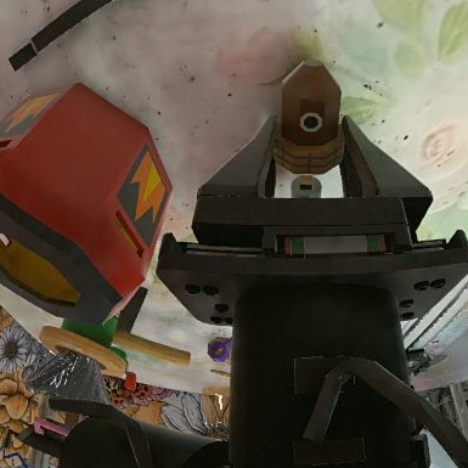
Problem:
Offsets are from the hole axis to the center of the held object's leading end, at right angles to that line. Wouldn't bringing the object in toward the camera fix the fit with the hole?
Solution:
No
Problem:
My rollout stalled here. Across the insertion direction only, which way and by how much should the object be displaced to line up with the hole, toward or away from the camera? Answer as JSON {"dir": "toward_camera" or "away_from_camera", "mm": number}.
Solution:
{"dir": "away_from_camera", "mm": 5.5}
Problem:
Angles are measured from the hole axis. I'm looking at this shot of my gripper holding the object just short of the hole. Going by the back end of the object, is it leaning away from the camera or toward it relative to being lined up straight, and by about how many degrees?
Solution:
Away from the camera, 2°
